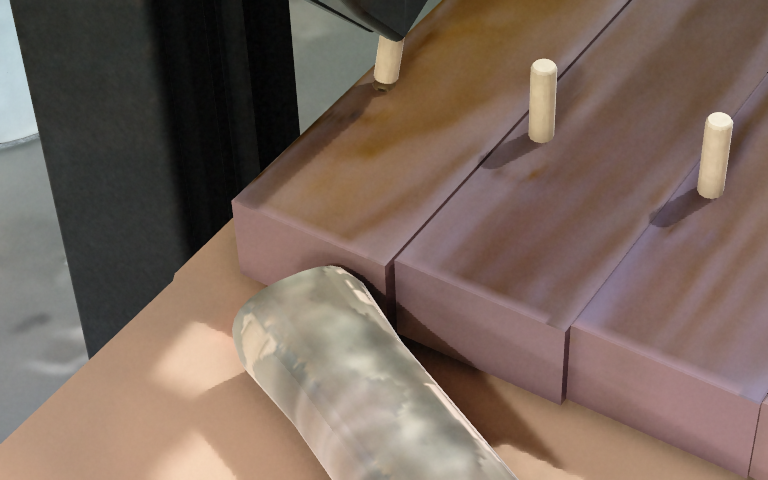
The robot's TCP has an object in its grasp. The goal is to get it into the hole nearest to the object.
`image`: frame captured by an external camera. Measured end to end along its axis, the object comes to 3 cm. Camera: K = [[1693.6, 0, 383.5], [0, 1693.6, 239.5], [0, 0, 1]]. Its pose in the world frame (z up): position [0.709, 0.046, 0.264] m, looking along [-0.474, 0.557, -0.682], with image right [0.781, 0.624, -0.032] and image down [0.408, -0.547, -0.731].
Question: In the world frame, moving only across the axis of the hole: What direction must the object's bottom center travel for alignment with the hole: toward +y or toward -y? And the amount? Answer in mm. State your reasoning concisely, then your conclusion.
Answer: Move to the right ≈ -0.3 mm, along [0.77, 0.64, 0.00]
Move further from the camera ≈ 0.4 mm, along [-0.64, 0.77, 0.00]
y: -0.3 × 0.64 + 0.4 × 0.77 = 0.1 mm
=> +y, 0.1 mm

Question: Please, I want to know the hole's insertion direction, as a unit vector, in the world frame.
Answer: [0.00, 0.00, -1.00]

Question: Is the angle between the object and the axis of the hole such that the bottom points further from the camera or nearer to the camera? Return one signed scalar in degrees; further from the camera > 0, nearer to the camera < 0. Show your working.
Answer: Bottom at (385, 79)
10 mm back along its center line: (391, 39)
If it were straight, that would be at (384, 44)
The difference has a component of 6.4 px further from the camera
At about 2.62 px/mm, that's 6.4 / 2.62 = 2.4 mm
Its tail end leans asin(2.4 / 10) = 14° that way, so its bottom points nearer to the camera
=> -14

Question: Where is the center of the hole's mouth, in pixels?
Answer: (384, 84)

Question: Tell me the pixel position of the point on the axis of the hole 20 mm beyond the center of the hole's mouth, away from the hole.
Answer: (381, 13)

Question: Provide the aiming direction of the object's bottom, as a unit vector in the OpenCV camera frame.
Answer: [-0.14, 0.87, 0.47]

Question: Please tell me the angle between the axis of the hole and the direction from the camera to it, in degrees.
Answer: 52°

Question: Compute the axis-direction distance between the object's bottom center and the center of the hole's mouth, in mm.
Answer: 1.7 mm

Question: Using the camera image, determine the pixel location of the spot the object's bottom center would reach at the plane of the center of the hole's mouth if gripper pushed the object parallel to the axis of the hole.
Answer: (385, 85)

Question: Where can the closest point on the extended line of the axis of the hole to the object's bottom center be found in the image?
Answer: (384, 78)
